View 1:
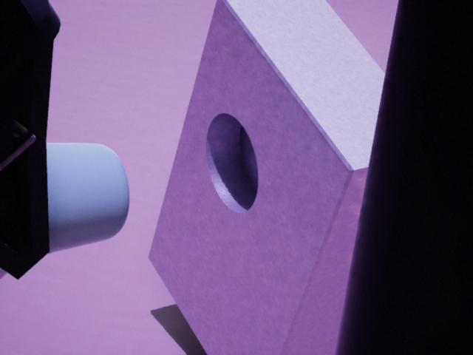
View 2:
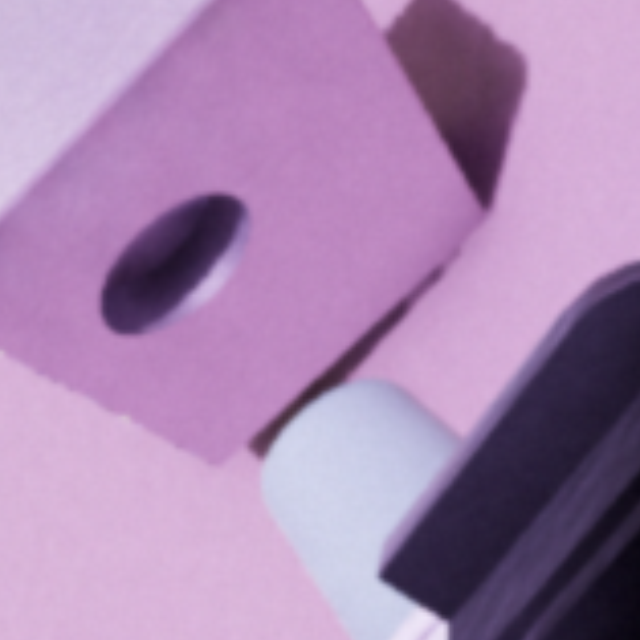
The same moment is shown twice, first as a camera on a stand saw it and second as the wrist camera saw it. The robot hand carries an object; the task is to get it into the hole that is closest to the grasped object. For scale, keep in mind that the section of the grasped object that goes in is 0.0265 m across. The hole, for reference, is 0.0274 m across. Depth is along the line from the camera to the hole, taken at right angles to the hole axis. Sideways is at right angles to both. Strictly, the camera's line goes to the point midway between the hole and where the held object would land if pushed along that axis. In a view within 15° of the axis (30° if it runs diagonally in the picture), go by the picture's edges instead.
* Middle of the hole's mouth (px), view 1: (231, 163)
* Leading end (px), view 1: (106, 191)
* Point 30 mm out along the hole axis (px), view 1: (132, 184)
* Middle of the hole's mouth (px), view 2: (176, 267)
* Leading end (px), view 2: (330, 442)
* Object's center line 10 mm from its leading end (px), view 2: (372, 490)
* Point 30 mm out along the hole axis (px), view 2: (296, 405)
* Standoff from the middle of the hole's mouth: 37.7 mm
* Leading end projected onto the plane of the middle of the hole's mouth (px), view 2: (177, 265)
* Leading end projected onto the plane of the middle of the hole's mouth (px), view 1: (232, 163)

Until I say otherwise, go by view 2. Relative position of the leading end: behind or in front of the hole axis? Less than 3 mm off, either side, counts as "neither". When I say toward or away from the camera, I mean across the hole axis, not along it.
neither

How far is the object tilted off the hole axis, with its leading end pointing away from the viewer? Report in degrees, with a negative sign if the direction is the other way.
9

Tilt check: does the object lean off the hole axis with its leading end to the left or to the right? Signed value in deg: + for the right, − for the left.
0

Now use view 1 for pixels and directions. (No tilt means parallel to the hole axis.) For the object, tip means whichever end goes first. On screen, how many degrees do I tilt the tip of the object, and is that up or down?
5°, up

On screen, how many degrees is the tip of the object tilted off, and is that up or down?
5°, down
